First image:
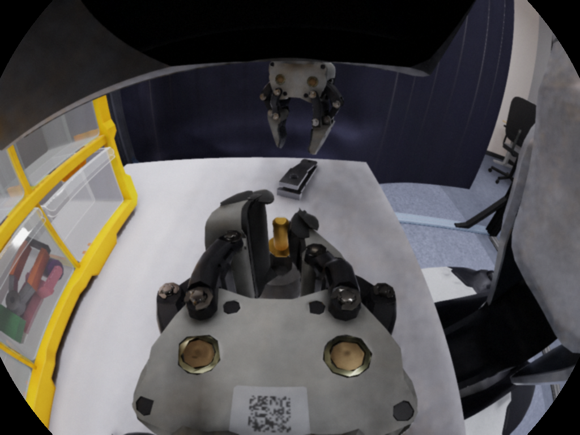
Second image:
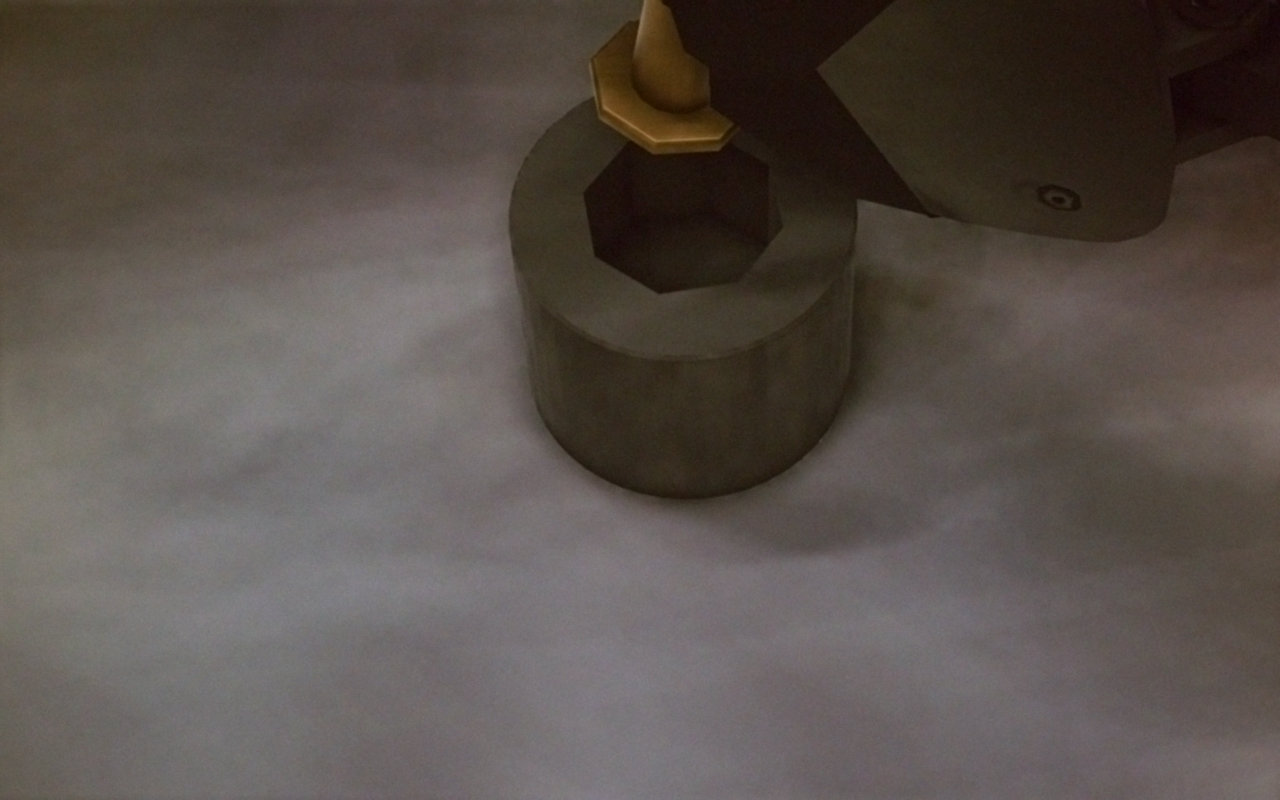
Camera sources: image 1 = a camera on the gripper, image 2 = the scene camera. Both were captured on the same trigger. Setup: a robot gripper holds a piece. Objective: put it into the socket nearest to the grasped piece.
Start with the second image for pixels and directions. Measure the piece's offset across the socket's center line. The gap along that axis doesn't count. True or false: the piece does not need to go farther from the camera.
True
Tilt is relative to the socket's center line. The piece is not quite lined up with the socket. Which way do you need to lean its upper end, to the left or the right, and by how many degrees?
To the left, 10°
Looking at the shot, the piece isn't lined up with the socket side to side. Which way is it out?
Left
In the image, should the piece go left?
No
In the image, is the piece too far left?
Yes
